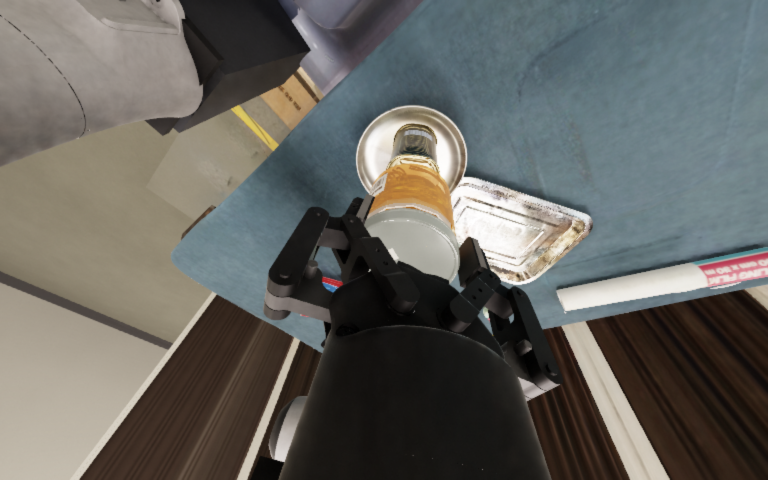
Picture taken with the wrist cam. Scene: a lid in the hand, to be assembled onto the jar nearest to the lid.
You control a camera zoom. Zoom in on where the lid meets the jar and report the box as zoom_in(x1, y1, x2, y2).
zoom_in(310, 160, 480, 330)
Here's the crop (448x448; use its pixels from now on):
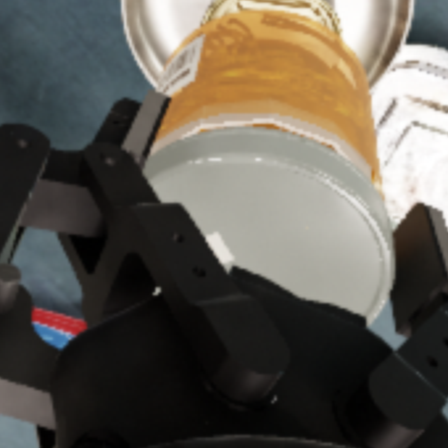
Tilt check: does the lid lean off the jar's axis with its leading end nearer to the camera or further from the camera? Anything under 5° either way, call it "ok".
ok
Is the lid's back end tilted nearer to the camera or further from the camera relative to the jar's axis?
nearer
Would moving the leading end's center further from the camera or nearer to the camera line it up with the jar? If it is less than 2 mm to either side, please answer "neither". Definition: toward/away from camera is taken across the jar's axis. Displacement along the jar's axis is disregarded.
neither
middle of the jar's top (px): (252, 219)
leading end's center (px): (249, 245)
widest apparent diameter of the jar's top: 240 px
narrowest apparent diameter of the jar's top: 176 px
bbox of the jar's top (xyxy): [135, 119, 374, 296]
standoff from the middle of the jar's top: 11.8 mm
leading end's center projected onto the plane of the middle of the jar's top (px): (251, 219)
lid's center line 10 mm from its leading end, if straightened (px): (247, 269)
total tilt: 3.8°
